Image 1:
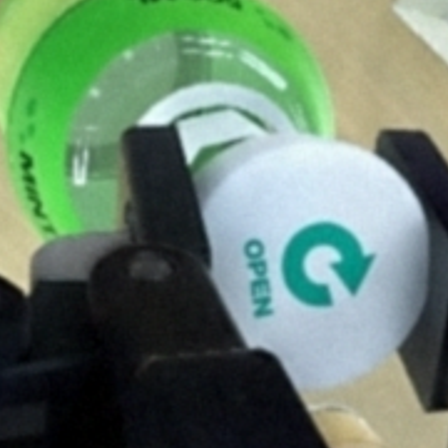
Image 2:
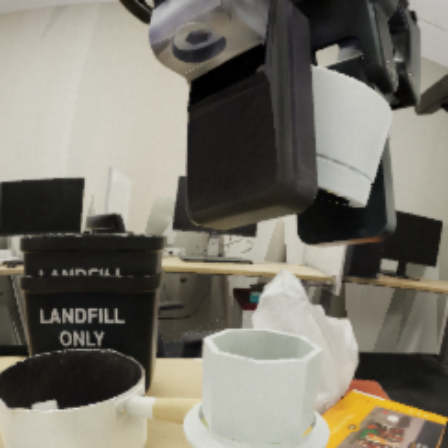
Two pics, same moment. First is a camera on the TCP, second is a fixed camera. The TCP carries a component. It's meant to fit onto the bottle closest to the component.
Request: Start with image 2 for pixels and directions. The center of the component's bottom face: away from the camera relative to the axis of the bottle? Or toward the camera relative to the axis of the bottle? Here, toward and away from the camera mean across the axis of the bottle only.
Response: Away

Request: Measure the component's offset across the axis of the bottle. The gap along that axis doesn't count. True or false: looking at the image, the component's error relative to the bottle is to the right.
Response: True

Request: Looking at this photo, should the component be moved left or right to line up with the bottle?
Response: It should be moved left.

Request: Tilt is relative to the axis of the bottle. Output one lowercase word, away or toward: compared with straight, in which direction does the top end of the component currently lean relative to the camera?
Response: toward

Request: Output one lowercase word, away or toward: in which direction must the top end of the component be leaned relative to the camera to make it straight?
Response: away
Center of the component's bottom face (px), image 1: (279, 246)
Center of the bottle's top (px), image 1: (239, 204)
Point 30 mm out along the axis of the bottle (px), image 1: (289, 253)
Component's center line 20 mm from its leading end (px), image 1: (312, 265)
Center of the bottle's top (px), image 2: (262, 343)
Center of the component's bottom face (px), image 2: (291, 187)
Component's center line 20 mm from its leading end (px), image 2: (320, 95)
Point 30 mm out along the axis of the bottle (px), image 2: (278, 194)
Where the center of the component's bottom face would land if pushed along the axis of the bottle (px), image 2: (273, 343)
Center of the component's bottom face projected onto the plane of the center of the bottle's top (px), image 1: (227, 195)
